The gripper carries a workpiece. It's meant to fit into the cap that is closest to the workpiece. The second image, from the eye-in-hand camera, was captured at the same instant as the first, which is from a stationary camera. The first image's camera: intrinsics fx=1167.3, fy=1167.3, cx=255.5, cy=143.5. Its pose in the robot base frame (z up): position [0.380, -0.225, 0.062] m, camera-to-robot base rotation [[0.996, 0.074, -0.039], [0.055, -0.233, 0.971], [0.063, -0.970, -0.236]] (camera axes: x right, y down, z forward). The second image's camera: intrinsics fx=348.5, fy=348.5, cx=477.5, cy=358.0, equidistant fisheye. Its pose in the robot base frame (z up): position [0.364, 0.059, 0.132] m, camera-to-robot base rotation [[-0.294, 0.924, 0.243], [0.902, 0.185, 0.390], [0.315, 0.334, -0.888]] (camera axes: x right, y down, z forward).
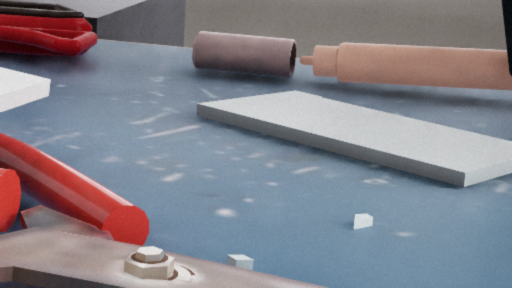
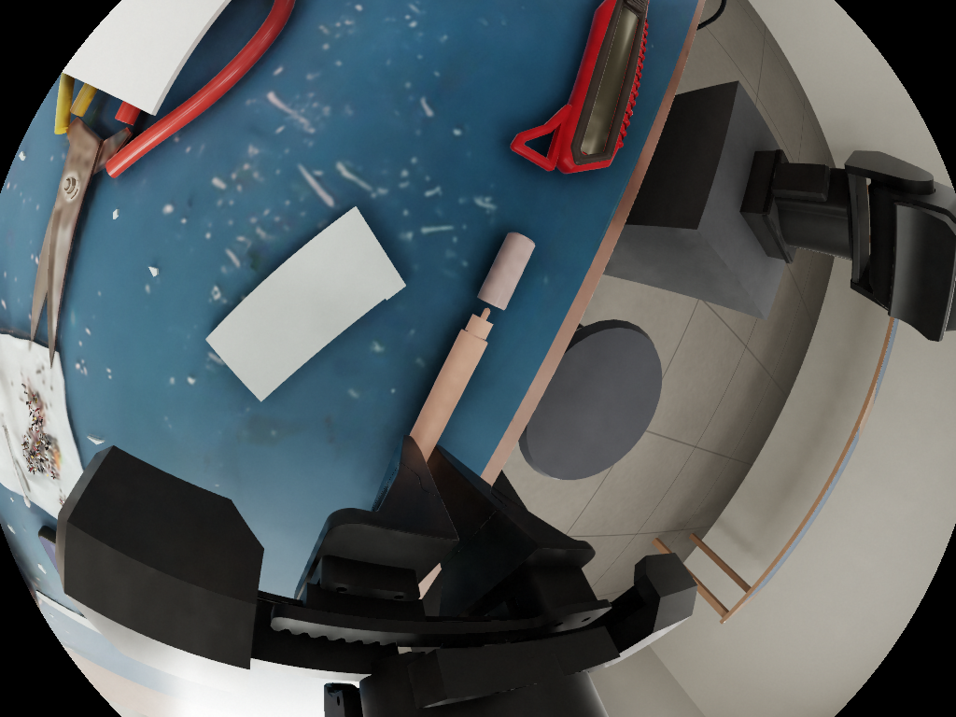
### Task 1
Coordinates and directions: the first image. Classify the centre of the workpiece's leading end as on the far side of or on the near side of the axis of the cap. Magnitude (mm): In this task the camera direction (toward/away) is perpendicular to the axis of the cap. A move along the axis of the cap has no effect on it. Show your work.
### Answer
The first image: leading end at (299, 60), cap at (292, 58)
The second image: leading end at (488, 308), cap at (490, 303)
Let g be the gap along the axis, d the offset away from the first image's camera, and s the offset downward in the first image
s ≈ 0.1 mm
In the first image it looks 2.0 mm out along the axis: 0.99 g + 0.16 d = 2.0
In the second image it looks 0.0 mm across the axis (right is positive): 0.84 d - 0.54 s = 0.0
Solving: g = 2.0 mm, d = 0.1 mm
So: 0.1 mm to the far side

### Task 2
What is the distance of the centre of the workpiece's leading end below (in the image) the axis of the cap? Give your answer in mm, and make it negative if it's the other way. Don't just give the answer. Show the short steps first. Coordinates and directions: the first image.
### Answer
Leading end at (299, 60), cap at (292, 58)
Gap along the axis ≈ 2.0 mm
Pushed straight in, it lands at (292, 59)
Its miss has a component of 0.4 px toward the bottom of the picture
Scale that way ≈ 3.43 px/mm
Offset = 0.4 / 3.43 = 0.1 mm
So: 0.1

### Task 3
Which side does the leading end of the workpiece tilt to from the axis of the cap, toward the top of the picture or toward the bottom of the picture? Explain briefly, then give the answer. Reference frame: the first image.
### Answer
Leading end at (299, 60)
50 mm back along its center line: (472, 68)
If it were straight, that would be at (472, 76)
The difference has a component of 8.4 px toward the top of the picture
At about 3.54 px/mm, that's 8.4 / 3.54 = 2.4 mm
Its back end leans asin(2.4 / 50) = 3° that way, so its leading end points toward the bottom of the picture
So: down

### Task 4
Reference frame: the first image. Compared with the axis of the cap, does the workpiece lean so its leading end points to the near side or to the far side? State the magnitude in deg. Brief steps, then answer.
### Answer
If it were straight, the workpiece would be seen about 81° from end-on
It's seen about 78° from end-on
Its back end leans 81 - 78 = 3° to the near side, so its leading end points to the far side
So: 3° to the far side

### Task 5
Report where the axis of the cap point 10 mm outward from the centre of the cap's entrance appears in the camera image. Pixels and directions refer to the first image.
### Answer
(326, 62)

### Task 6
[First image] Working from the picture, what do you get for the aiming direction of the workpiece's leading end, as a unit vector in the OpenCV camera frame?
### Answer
[-0.97, -0.07, 0.25]

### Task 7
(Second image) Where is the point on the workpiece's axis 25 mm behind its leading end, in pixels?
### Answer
(460, 364)

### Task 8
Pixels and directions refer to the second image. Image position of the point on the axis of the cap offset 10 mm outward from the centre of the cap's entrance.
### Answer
(479, 326)

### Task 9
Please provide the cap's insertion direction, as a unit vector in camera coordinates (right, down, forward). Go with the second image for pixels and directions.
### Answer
[0.42, -0.89, -0.18]

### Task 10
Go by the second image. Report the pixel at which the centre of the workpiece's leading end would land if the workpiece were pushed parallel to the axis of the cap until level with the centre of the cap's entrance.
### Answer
(490, 303)
